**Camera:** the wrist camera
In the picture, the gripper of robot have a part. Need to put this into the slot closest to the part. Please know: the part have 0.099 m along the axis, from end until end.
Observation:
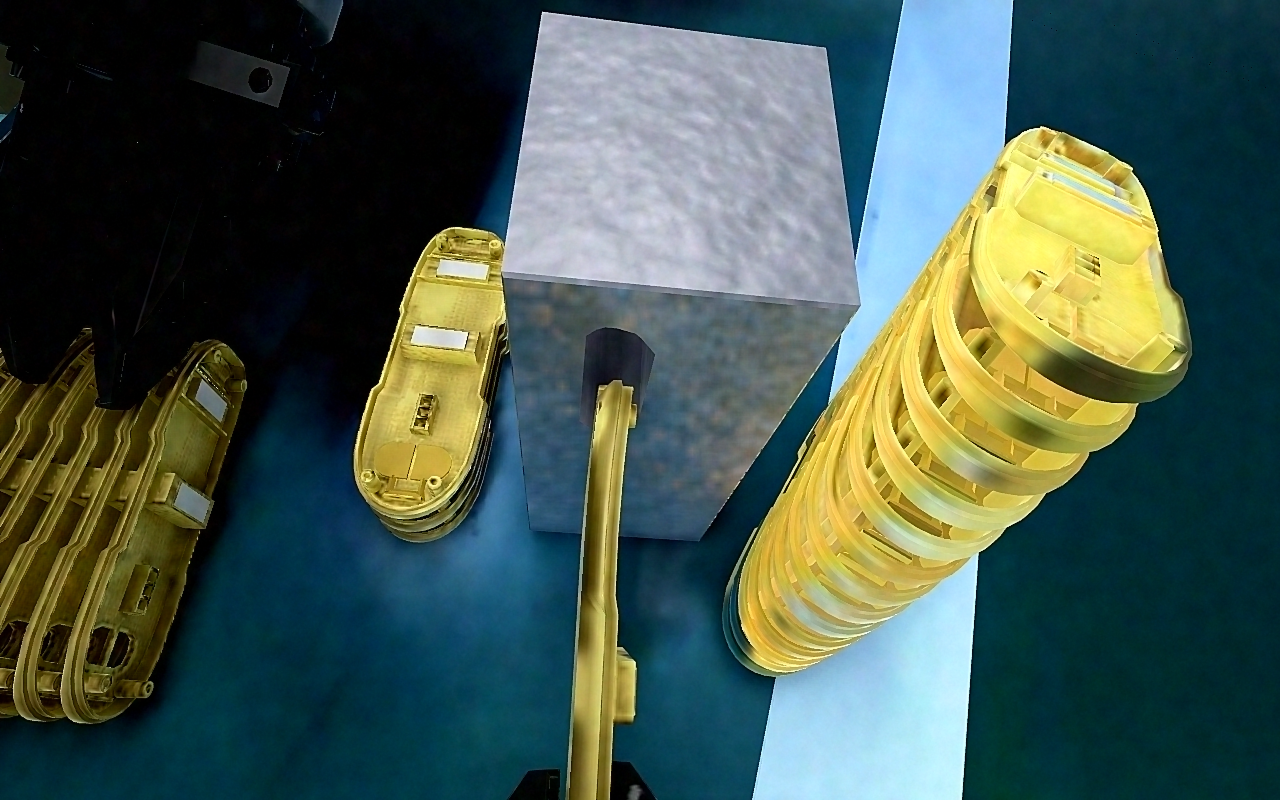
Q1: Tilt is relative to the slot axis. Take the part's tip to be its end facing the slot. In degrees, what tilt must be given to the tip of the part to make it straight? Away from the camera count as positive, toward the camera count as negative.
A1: +12°
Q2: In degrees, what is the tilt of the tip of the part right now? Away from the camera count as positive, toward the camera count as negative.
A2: -12°
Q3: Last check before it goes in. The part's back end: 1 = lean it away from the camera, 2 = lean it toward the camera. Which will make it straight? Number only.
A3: 2
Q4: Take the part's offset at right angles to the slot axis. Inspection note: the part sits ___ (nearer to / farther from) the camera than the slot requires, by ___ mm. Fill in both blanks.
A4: Nearer to, 3 mm
